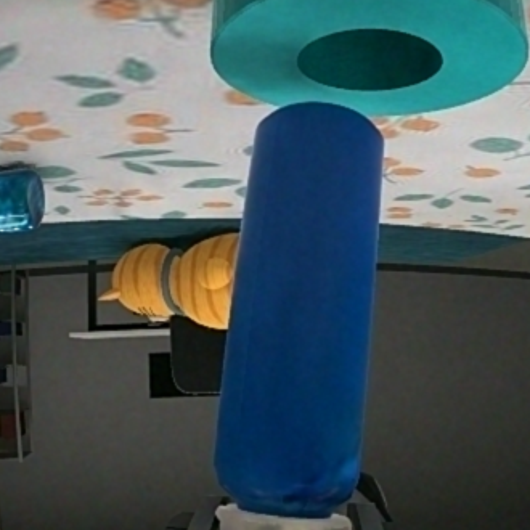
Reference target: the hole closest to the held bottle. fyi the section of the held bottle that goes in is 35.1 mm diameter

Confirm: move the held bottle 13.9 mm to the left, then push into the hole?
No. That move goes the wrong way. Tilt the held bottle's tail end 5° to the right and 11° away from the viewer, pivoting on its leading end. Move the held bottle 13.9 mm to the right. Then guide it straight in.

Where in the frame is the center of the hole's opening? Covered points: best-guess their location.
(369, 62)

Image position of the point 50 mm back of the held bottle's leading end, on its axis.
(302, 305)

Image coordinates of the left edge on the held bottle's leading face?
(260, 130)

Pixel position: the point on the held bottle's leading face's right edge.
(381, 136)

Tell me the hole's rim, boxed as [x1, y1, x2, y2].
[296, 28, 442, 90]

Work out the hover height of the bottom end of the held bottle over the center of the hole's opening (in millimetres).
22.3 mm

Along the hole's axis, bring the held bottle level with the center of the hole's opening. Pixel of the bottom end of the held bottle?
(320, 61)

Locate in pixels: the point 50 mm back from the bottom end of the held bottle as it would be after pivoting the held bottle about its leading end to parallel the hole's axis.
(321, 311)
